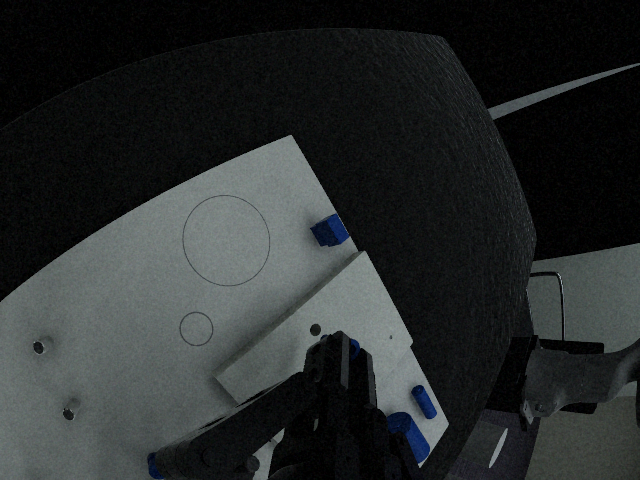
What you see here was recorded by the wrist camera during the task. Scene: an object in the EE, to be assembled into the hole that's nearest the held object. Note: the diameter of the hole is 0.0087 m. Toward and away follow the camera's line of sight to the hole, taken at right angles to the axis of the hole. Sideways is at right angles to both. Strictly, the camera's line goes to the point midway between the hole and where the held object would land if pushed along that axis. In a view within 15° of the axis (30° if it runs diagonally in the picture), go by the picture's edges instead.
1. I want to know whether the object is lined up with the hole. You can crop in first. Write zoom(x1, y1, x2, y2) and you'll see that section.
zoom(260, 280, 360, 380)
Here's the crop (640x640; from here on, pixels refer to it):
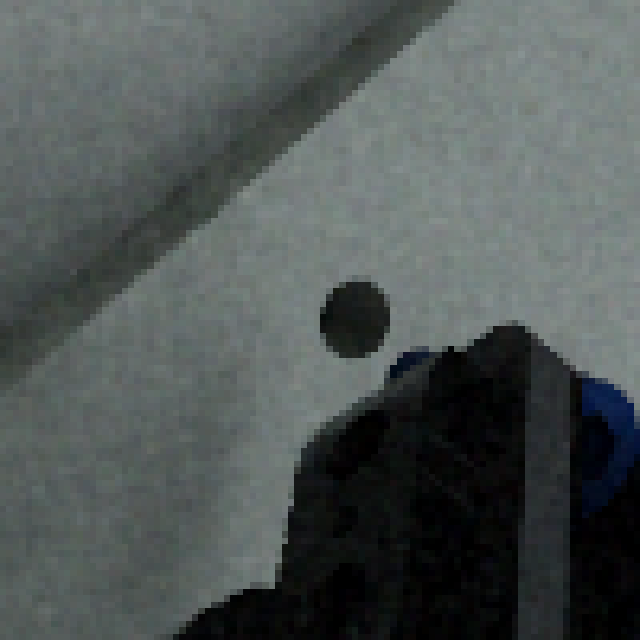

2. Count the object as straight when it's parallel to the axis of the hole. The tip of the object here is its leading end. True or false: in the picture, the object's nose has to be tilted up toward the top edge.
False

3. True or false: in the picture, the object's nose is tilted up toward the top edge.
True

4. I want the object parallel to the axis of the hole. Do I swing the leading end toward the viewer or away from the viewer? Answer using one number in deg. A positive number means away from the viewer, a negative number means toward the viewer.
-1

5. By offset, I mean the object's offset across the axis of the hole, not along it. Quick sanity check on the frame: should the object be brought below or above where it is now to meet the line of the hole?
Above

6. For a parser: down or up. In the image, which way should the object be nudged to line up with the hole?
up

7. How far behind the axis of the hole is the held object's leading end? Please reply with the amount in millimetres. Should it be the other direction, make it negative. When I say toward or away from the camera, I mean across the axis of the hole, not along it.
-8.1

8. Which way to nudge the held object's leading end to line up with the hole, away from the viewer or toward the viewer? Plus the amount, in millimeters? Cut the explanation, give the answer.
Away, 8.1 mm
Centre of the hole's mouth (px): (356, 319)
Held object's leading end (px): (415, 385)
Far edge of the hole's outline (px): (389, 326)
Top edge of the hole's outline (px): (364, 280)
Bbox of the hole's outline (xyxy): [322, 280, 390, 359]
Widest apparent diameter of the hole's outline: 79 px
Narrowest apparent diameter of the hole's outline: 66 px
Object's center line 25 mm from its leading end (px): (572, 445)
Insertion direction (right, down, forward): [-0.55, 0.16, 0.82]
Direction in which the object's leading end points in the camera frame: [-0.52, 0.08, 0.85]
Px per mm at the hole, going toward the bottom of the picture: 9.0
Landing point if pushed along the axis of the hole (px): (283, 355)
